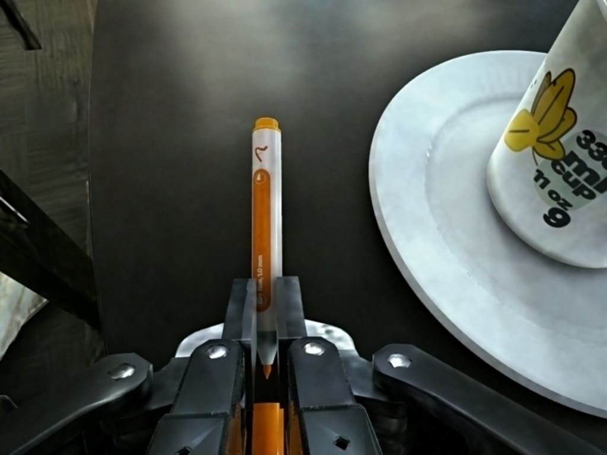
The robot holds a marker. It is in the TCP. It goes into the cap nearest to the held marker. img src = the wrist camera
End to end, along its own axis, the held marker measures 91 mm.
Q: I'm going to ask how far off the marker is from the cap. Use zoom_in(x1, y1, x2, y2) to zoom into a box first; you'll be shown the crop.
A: zoom_in(210, 250, 380, 420)
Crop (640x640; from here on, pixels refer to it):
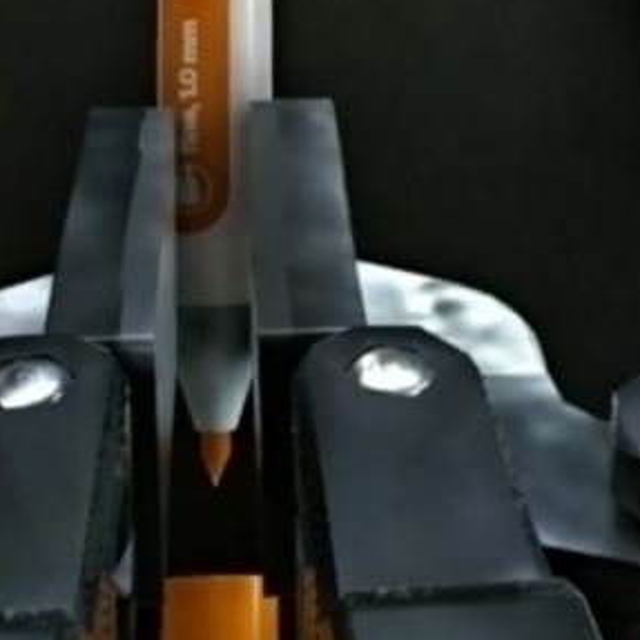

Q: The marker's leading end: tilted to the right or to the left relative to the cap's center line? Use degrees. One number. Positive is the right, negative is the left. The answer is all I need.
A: +1

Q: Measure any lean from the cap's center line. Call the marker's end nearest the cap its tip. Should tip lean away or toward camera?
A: toward

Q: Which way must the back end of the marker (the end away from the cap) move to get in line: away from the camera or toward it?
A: Away from the camera

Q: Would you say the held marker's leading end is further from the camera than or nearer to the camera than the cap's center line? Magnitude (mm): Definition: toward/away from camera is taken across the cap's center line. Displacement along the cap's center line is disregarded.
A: Unclear from this view: probably between 10 mm nearer and 3 mm further. A closer look or another angle would help.
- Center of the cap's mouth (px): [220, 579]
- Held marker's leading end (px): [215, 487]
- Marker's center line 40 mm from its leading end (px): [214, 34]
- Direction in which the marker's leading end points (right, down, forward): [0.02, 0.99, -0.16]
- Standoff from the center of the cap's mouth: 7 mm
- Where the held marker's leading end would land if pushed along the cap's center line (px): [214, 573]
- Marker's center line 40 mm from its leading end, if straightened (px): [221, 65]
